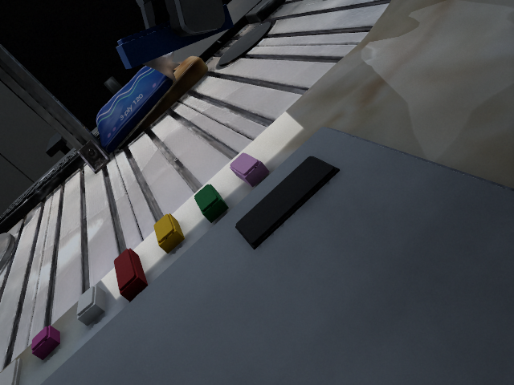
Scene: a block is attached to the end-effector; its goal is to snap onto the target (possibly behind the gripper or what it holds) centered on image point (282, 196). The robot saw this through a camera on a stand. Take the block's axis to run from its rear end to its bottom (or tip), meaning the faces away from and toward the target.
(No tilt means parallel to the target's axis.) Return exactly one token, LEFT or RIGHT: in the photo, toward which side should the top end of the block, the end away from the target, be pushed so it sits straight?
LEFT

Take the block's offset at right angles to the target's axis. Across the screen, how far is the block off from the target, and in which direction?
7.3 mm to the right

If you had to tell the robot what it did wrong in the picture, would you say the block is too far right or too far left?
I'd say it's too far right.

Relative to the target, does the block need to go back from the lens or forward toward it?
Back from the lens, 17.3 mm.

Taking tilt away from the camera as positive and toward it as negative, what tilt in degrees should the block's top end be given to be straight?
-5°

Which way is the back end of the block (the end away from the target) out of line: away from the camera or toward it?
Away from the camera

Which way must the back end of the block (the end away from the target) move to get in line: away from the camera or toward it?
Toward it
